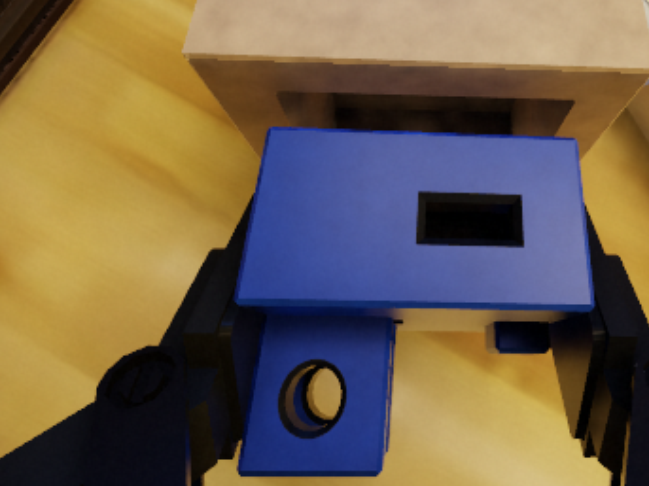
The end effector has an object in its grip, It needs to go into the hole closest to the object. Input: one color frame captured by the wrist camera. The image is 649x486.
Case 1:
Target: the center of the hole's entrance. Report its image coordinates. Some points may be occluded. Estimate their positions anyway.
(424, 158)

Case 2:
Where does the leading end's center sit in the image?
(422, 185)

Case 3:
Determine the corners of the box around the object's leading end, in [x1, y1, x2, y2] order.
[266, 124, 578, 222]

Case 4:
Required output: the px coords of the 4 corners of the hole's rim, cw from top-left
(273, 91), (576, 99), (515, 198), (325, 195)

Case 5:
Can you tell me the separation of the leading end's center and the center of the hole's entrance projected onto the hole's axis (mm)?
10 mm

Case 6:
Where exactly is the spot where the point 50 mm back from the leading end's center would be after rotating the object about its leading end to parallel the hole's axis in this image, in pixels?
(415, 416)

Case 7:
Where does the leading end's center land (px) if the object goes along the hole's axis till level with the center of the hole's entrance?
(423, 147)

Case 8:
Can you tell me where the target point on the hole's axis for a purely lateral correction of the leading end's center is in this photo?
(423, 194)

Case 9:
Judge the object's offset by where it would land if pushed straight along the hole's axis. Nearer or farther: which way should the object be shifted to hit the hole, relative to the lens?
Farther

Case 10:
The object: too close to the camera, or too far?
Too close

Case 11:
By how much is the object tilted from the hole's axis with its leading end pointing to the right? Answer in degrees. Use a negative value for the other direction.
1

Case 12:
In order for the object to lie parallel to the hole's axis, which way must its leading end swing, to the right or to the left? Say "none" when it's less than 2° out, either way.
none

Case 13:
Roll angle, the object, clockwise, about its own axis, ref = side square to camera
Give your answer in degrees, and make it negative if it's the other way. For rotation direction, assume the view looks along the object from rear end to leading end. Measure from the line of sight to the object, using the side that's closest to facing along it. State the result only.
0
